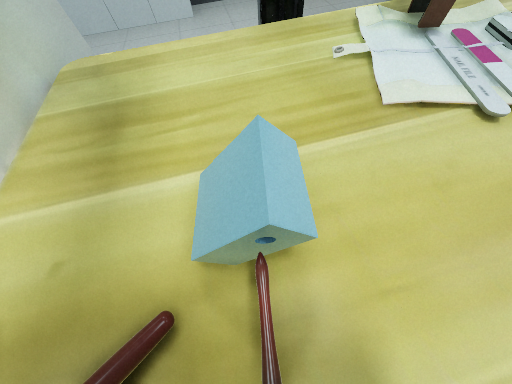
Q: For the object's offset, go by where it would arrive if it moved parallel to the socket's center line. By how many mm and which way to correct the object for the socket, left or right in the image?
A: 2.8 mm right
